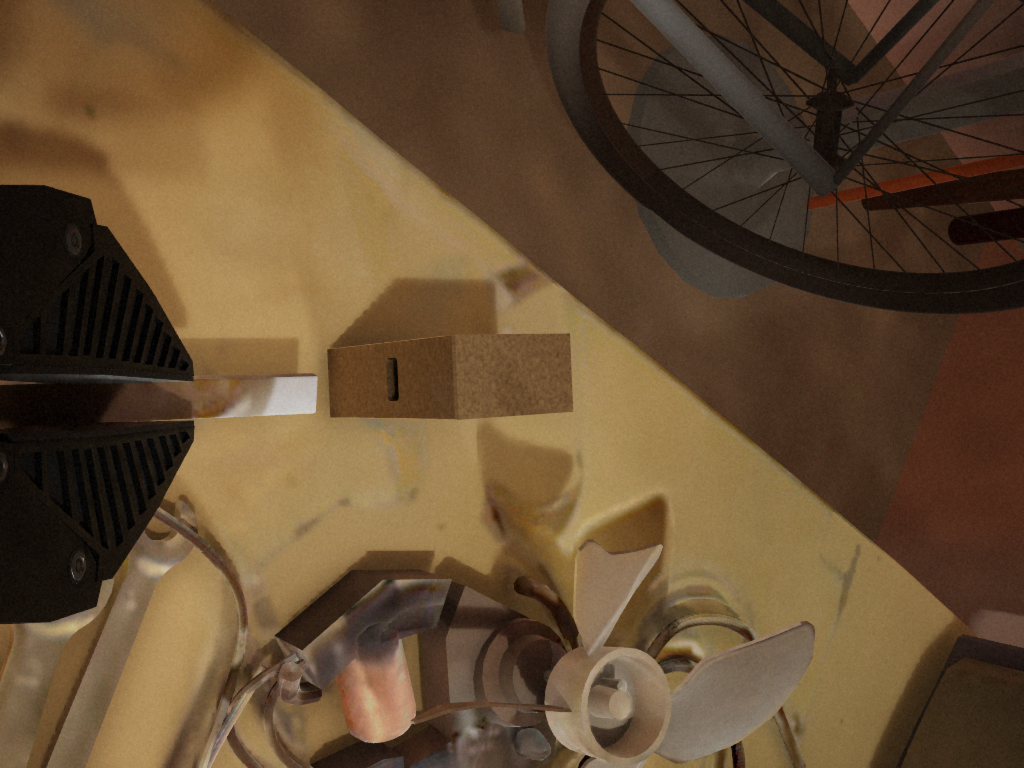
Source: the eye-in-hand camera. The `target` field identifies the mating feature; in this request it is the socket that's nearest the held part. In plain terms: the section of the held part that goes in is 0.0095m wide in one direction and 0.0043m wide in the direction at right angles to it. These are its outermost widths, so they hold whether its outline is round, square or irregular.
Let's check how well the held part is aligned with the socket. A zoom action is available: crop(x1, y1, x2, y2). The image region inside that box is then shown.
crop(140, 220, 440, 520)
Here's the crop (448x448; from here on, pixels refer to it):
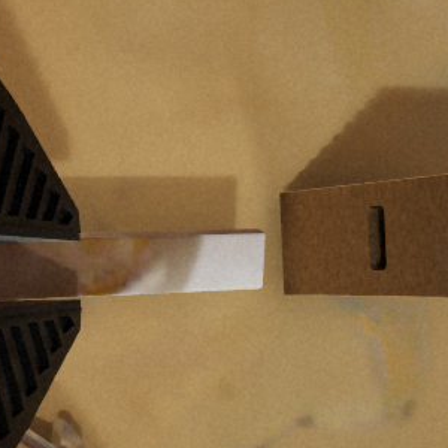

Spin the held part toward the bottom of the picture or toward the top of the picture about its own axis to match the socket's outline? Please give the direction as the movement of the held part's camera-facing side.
Up

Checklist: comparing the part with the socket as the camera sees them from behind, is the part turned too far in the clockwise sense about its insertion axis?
Yes

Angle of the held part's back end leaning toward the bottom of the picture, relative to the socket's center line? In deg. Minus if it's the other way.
0

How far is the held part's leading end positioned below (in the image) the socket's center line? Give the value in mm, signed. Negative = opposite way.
2.5

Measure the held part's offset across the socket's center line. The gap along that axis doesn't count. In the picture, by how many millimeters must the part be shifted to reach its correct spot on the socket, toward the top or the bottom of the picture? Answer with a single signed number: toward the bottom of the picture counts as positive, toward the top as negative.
-2.5 mm

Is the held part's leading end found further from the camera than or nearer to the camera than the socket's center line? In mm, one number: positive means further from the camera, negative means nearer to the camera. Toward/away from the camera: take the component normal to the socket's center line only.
2.9

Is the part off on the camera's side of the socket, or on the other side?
the other side

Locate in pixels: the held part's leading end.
[258, 258]

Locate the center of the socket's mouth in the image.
[377, 238]

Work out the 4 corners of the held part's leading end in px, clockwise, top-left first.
[254, 227], [265, 232], [262, 289], [251, 284]

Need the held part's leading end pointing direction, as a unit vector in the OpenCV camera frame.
[0.81, -0.03, 0.58]

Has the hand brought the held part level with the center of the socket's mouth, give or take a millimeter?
No

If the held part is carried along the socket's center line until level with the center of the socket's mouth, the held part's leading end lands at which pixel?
[369, 253]

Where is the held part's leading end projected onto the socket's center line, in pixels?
[265, 242]
